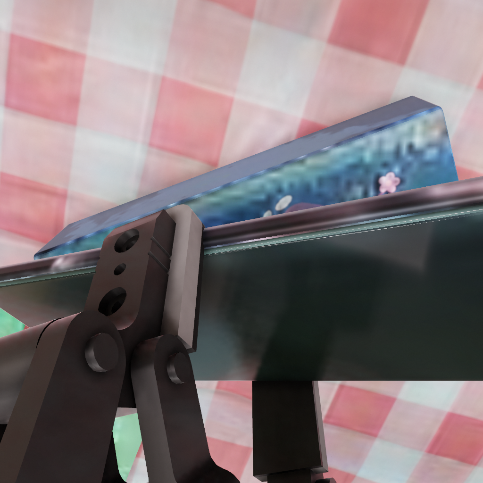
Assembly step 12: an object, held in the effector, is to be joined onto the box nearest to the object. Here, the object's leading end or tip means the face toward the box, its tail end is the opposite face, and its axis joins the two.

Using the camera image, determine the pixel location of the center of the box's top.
x=245, y=255
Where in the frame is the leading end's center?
x=237, y=306
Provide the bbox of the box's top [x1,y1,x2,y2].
[31, 106, 476, 366]
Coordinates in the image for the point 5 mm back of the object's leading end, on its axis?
x=234, y=321
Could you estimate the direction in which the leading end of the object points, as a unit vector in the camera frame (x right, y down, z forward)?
[0.20, -0.77, 0.60]
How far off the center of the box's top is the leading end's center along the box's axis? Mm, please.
37.4 mm
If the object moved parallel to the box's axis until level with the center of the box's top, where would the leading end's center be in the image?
x=245, y=255
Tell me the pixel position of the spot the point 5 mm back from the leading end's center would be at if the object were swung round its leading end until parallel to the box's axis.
x=236, y=315
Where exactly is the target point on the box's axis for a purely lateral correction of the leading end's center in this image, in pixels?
x=238, y=307
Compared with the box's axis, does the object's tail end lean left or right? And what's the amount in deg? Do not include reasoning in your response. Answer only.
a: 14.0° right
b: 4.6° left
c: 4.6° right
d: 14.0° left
b
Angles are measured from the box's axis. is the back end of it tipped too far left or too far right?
left
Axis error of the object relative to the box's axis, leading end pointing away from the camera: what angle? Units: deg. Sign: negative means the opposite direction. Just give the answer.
-29.4
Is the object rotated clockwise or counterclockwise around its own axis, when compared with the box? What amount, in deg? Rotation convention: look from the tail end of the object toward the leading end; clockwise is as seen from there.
1.5° counterclockwise
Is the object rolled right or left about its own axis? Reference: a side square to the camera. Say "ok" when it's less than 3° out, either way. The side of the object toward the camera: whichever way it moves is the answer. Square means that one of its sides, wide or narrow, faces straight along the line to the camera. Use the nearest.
Left
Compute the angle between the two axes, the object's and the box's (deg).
29.7
